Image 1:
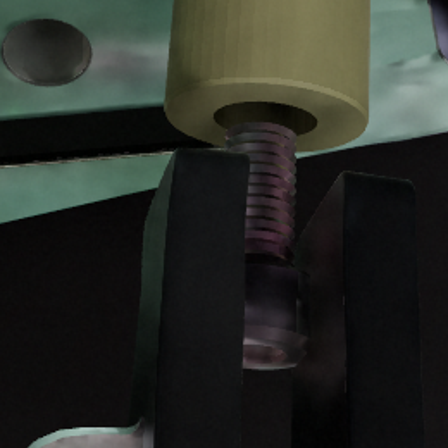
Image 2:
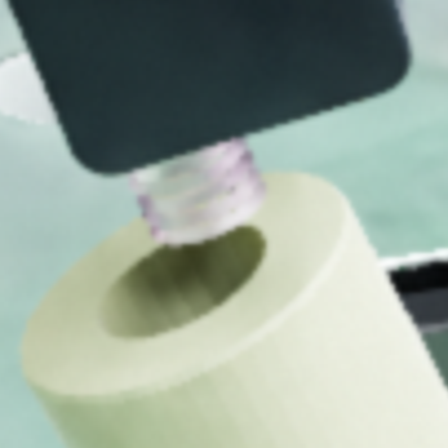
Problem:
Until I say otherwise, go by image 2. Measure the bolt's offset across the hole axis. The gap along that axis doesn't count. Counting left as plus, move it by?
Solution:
3.6 mm
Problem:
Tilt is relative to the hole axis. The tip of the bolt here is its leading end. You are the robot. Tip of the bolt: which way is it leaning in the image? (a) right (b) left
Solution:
b
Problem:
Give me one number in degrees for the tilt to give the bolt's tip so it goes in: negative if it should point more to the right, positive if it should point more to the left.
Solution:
-5°
